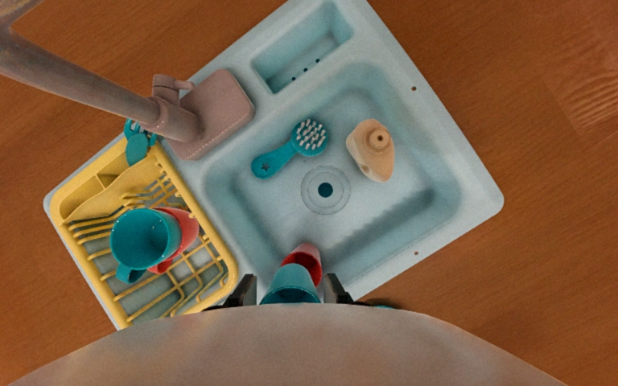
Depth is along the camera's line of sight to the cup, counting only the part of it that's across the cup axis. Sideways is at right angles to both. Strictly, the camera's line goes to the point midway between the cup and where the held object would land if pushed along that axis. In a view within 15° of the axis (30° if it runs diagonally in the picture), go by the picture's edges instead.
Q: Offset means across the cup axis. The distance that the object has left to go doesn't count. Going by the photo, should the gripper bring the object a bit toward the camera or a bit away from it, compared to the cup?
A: A bit away from the camera, 5.6 mm.
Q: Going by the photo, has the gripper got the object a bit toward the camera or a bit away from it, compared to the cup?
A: A bit toward the camera, 5.6 mm.
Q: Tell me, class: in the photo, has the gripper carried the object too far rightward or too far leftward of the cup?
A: It has carried it too far leftward.
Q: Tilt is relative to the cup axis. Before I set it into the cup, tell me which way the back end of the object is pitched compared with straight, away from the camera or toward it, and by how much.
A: Toward the camera by 3°
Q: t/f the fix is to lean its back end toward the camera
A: false
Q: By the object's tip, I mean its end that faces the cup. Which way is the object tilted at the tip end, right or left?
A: Left
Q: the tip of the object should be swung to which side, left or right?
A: right
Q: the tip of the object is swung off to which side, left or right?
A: left
